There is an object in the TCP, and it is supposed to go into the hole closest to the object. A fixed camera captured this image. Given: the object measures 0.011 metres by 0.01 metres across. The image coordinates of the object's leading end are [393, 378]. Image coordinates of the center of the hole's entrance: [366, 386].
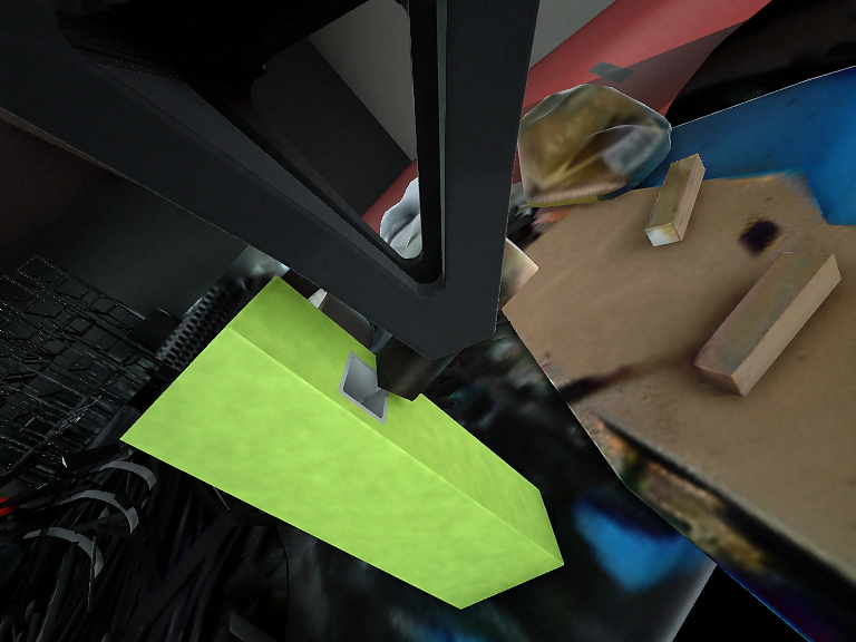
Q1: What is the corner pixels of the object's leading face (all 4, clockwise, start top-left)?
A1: [374, 355], [407, 371], [413, 403], [376, 387]
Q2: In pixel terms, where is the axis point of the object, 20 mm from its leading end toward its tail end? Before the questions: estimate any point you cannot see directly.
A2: [446, 318]
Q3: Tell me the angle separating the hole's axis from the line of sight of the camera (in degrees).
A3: 57
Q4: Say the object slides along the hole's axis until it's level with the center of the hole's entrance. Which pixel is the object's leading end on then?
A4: [382, 386]
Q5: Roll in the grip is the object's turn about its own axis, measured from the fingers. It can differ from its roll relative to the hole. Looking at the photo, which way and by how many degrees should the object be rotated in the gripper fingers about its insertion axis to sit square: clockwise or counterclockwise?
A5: clockwise, 8°
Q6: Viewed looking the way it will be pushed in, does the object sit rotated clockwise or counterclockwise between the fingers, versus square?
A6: counterclockwise
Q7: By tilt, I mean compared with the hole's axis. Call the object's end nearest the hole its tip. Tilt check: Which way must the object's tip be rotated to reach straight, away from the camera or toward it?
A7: The tip must be rotated 3° toward the camera.
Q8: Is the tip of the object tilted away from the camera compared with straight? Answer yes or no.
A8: yes
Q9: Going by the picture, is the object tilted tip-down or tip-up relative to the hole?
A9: tip-down
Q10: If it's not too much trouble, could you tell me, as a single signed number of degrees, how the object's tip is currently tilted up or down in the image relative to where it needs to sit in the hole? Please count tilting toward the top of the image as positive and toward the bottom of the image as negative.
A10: -10°
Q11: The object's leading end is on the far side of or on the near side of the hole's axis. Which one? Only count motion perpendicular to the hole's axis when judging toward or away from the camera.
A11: Far side
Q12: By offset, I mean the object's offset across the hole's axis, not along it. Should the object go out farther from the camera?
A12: No
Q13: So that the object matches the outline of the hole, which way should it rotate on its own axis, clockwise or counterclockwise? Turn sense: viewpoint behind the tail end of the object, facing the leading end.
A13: Clockwise
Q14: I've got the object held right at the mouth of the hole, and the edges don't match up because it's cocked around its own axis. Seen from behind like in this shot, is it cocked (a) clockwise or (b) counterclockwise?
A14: b
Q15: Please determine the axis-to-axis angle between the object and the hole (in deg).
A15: 10
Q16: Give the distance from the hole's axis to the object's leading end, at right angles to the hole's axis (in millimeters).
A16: 5.9
